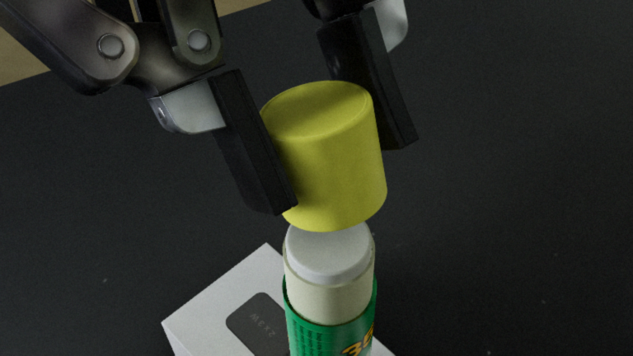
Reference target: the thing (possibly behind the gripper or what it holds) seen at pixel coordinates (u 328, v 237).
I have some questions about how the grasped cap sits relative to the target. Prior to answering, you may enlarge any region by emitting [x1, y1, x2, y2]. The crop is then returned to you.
[160, 50, 430, 320]
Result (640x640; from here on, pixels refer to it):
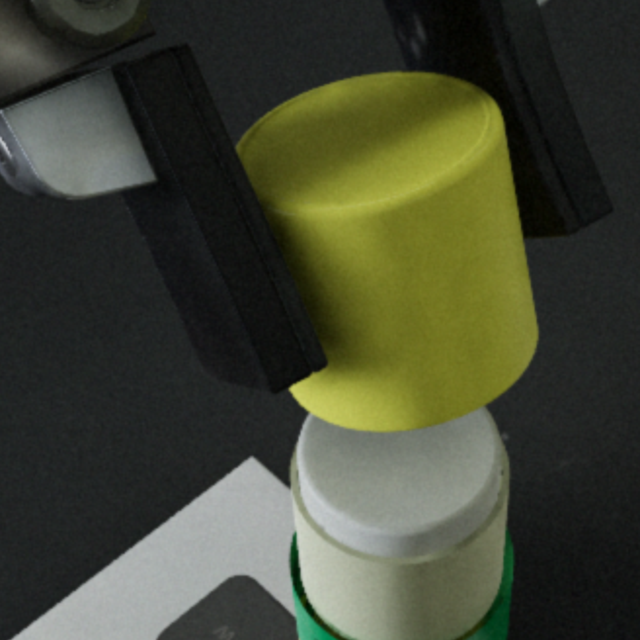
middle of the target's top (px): (399, 445)
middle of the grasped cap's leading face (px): (410, 347)
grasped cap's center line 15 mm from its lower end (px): (387, 242)
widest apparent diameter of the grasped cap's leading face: 256 px
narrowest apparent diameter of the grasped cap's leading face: 154 px
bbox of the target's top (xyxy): [295, 365, 502, 533]
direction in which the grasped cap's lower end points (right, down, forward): [0.19, 0.80, 0.57]
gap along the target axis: 10.1 mm
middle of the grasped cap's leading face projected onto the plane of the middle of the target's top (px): (410, 400)
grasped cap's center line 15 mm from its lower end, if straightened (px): (409, 259)
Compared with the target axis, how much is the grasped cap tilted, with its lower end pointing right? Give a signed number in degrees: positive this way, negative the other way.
10
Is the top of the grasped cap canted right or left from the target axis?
left
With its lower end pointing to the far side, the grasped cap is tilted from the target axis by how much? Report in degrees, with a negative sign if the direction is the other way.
-13
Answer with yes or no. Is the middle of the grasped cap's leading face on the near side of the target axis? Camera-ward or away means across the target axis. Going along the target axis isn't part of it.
no
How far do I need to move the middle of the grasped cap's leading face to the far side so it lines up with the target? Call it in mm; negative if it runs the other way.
-6.8
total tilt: 16°
